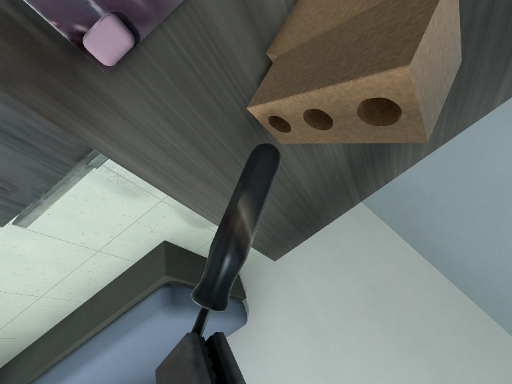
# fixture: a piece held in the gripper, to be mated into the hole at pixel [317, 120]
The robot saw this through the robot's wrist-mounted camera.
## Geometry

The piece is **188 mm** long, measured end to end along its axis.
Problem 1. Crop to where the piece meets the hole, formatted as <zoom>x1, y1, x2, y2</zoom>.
<zoom>180, 20, 460, 300</zoom>
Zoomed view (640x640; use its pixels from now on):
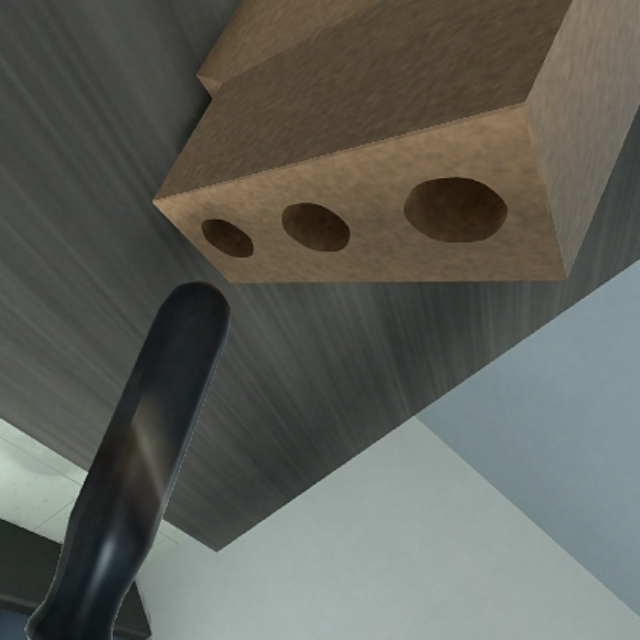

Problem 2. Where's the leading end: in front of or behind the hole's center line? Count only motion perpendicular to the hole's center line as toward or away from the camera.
in front

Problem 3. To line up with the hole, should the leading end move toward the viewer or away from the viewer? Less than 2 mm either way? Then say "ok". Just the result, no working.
away

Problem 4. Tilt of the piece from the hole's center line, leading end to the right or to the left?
left

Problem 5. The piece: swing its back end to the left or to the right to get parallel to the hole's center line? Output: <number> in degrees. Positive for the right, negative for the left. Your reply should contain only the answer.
-7

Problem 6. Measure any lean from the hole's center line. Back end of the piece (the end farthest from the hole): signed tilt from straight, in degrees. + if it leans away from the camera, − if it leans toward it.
-9°

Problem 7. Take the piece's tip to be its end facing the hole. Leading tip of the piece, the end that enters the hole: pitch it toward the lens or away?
Toward the lens
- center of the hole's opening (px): (314,228)
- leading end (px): (207,288)
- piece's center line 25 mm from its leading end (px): (173,372)
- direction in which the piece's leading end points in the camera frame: [0.35, -0.89, 0.30]
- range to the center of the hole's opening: 14.0 cm
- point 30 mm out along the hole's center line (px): (266,320)
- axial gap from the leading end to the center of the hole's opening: 31.6 mm
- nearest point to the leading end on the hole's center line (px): (264,325)
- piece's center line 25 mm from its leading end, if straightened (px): (161,371)
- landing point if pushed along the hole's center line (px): (261,190)
